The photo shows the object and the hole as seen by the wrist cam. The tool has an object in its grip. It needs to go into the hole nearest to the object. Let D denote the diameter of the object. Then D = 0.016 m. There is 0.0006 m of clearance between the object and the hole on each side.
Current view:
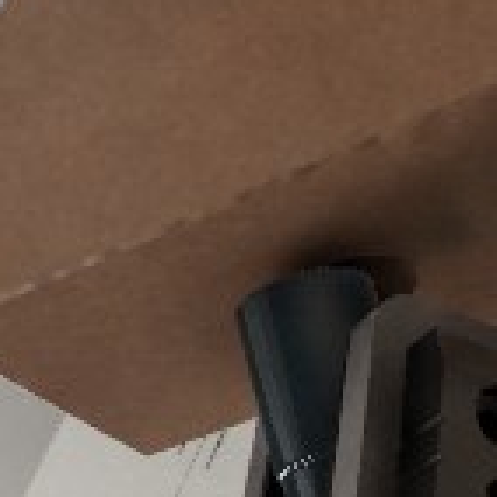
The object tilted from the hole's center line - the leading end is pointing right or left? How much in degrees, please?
Left, 0.6 deg
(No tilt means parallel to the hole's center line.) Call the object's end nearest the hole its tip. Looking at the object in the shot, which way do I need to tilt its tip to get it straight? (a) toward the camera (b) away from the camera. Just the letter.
b
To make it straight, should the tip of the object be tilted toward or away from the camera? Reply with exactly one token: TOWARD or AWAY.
AWAY
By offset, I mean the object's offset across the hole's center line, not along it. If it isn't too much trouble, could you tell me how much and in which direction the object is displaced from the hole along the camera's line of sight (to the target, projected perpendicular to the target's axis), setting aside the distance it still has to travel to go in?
8.2 mm toward the camera
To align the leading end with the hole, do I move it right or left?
Right
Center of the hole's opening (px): (350, 294)
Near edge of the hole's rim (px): (342, 260)
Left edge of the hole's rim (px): (280, 313)
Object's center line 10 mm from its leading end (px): (325, 380)
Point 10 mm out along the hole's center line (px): (371, 368)
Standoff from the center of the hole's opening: 3.1 mm
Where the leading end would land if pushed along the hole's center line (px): (296, 275)
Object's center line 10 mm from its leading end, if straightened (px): (323, 377)
